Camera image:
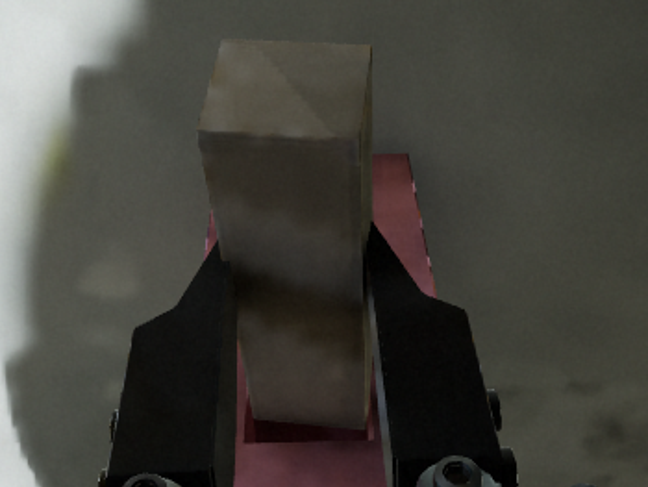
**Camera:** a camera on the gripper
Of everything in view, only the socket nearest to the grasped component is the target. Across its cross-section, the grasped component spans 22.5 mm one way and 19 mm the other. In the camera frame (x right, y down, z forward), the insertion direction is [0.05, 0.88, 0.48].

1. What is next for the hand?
Swing the grasped component's back end 18° farther from the camera, pivoting on its leading end. Turn it 9° counterclockwise, as seen from its back end. Move the grasped component 2 mm left. Then push it straight in.
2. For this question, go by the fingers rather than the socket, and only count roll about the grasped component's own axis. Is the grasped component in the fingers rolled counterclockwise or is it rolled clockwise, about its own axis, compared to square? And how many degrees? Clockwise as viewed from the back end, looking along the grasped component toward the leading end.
10° clockwise
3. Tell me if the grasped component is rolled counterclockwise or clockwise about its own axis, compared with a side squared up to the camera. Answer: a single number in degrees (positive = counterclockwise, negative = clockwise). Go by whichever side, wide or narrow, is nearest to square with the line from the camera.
-12
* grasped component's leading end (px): (314, 382)
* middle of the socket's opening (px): (308, 400)
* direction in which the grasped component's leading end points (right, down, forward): [0.07, 0.69, 0.72]
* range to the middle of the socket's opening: 20.5 cm
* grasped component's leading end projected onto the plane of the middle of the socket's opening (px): (315, 398)
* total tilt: 18°
